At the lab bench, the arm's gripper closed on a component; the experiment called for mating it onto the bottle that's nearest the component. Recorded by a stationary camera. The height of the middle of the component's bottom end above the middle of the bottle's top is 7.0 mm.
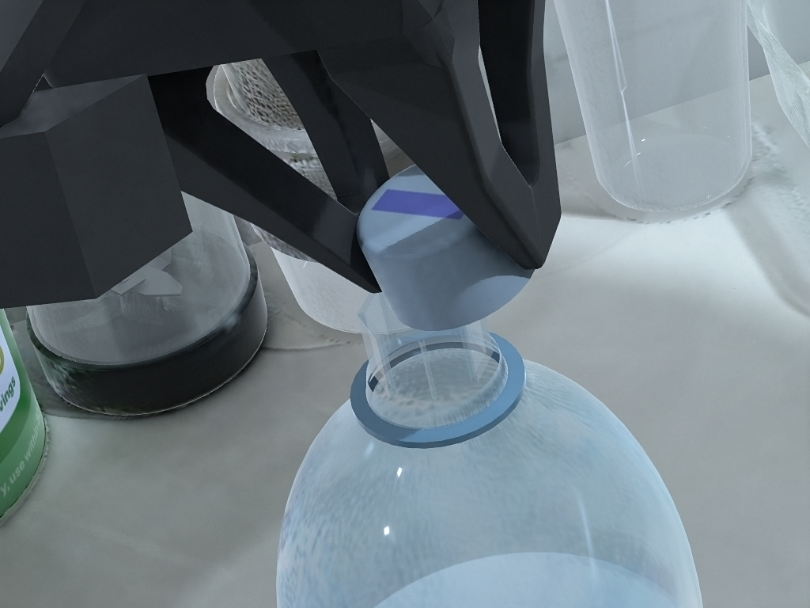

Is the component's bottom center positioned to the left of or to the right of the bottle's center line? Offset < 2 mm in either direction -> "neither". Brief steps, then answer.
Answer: Bottom at (463, 275), bottle at (419, 303)
Gap along the axis ≈ 7.0 mm
Pushed straight on, it lands at (470, 305)
Its miss has a component of 49.6 px to the right
Scale that way ≈ 5.55 px/mm
Offset = 49.6 / 5.55 = 8.9 mm
Answer: Right
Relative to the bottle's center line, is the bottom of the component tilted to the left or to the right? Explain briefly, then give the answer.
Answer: Bottom at (463, 275)
10 mm back along its center line: (442, 233)
If it were straight, that would be at (454, 230)
The difference has a component of 12.0 px to the left
At about 5.7 px/mm, that's 12.0 / 5.7 = 2.1 mm
Its upper end leans asin(2.1 / 10) = 12° that way, so its bottom points to the right
Answer: Right
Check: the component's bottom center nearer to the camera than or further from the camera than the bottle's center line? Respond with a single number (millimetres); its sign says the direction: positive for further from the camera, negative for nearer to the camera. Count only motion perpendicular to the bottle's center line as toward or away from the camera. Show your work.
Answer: Bottom at (463, 275), bottle at (419, 303)
Gap along the axis ≈ 7.0 mm
Pushed straight on, it lands at (470, 305)
Its miss has a component of 12.8 px nearer to the camera
Scale that way ≈ 3.37 px/mm
Offset = 12.8 / 3.37 = 3.8 mm
Answer: -3.8
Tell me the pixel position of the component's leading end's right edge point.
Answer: (537, 244)
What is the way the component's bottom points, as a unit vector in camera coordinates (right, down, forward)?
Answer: [0.38, 0.72, 0.57]
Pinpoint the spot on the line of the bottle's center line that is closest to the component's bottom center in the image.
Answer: (412, 273)
